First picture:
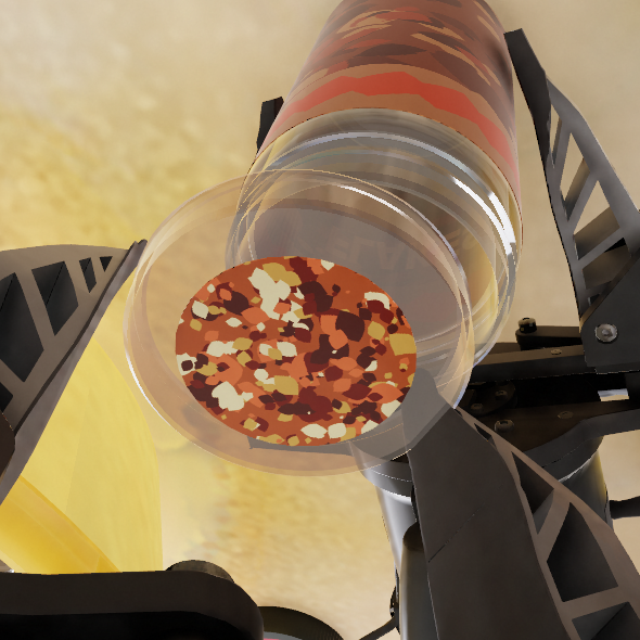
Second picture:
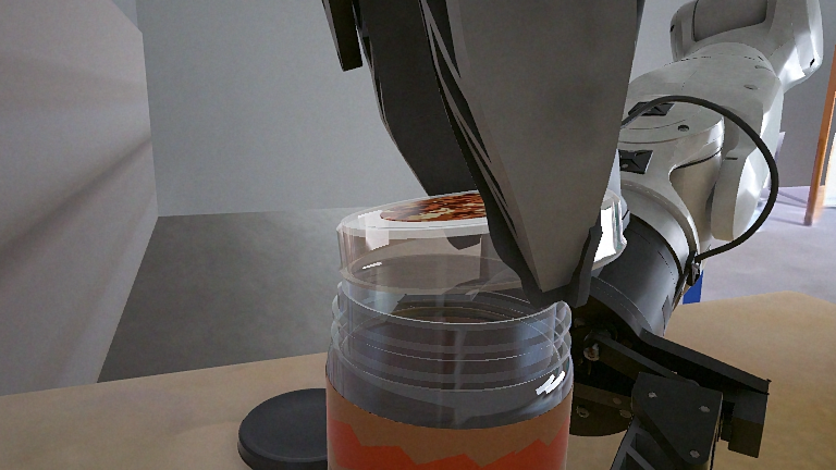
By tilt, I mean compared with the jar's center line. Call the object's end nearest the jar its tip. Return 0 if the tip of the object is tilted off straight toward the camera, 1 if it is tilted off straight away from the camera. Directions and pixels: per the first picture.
1
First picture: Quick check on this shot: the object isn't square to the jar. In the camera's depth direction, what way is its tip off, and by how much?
Away from the camera, 6°
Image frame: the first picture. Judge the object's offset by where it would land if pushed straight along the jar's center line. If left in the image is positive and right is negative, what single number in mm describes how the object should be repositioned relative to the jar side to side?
-10.9 mm
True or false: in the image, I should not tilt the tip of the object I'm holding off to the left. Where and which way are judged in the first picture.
True
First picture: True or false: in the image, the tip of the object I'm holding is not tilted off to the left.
False
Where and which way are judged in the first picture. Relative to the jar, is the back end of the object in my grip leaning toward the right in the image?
Yes
